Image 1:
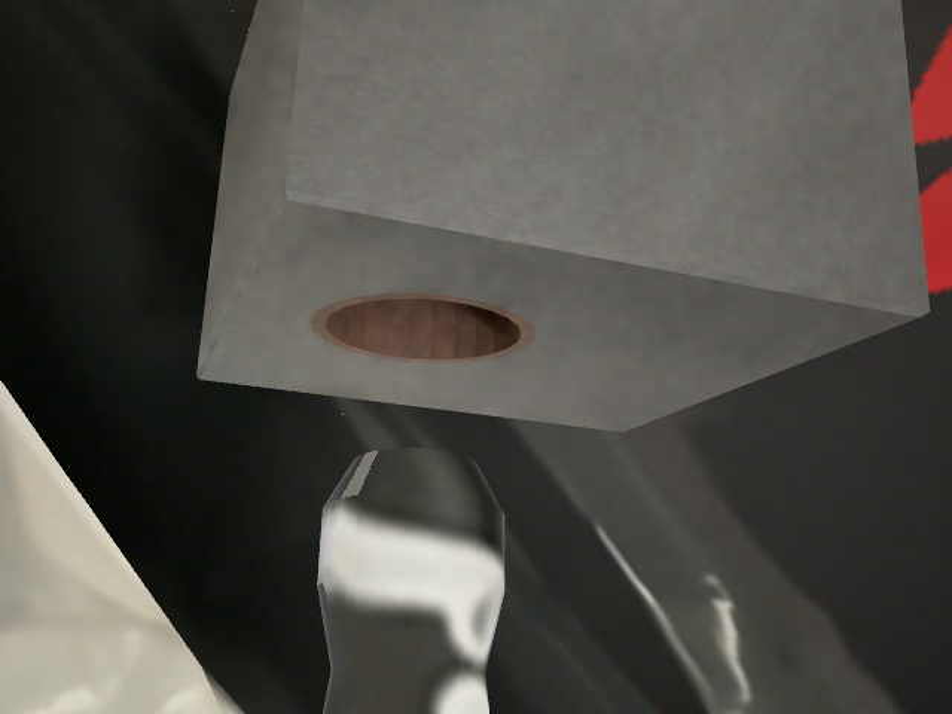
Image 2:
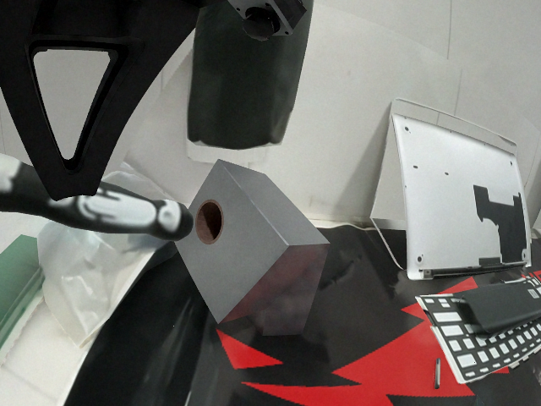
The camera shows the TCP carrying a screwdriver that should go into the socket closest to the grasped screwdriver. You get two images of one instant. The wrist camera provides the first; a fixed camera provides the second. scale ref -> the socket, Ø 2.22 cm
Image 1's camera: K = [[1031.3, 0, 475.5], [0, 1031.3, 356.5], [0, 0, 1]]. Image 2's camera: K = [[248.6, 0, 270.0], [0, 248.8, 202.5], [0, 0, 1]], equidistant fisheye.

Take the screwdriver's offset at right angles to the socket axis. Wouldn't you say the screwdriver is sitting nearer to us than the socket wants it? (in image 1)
No
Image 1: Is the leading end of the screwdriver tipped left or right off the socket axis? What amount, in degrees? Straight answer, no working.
1.1° left
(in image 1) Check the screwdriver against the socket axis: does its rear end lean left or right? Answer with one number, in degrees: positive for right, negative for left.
1.1
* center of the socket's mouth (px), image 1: (423, 331)
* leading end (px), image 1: (415, 465)
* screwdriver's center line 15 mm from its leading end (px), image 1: (410, 601)
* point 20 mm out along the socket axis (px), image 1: (414, 506)
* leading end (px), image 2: (185, 223)
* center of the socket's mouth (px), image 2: (208, 221)
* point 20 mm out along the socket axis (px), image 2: (178, 219)
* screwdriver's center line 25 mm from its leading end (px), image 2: (143, 215)
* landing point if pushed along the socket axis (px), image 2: (207, 225)
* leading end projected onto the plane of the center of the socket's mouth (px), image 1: (422, 337)
